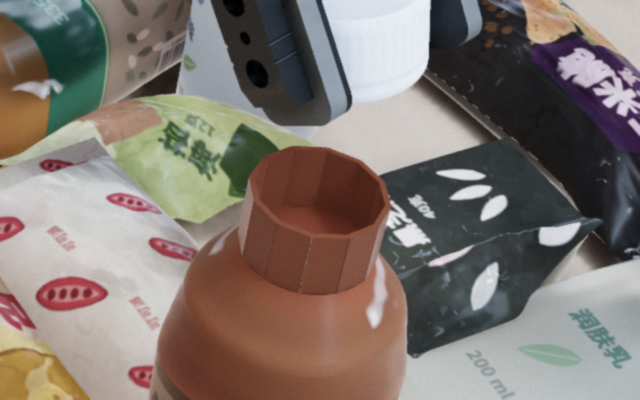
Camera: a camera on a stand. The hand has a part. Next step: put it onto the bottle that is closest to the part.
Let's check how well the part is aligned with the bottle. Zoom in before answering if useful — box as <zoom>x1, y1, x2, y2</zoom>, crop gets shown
<zoom>100, 0, 450, 350</zoom>
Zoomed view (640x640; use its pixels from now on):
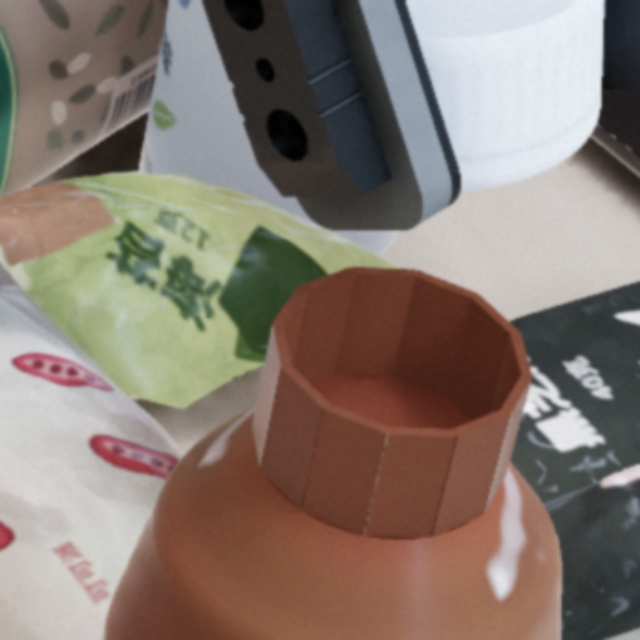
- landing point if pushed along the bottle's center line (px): x=404, y=282
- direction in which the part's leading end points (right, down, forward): [0.00, 0.82, 0.57]
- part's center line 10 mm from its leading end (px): x=443, y=42

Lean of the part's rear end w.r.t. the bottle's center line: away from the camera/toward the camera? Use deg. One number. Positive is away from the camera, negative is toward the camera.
4

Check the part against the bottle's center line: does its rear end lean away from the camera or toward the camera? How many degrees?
away, 4°
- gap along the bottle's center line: 26.9 mm

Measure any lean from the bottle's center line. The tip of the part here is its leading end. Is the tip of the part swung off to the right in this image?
Yes.

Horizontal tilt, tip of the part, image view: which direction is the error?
Right
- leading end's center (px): x=443, y=114
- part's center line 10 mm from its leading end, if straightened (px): x=458, y=48

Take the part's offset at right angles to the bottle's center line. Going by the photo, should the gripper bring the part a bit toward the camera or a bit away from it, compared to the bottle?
A bit toward the camera, 13.5 mm.
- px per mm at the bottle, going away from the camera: 5.0
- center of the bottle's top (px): x=402, y=349
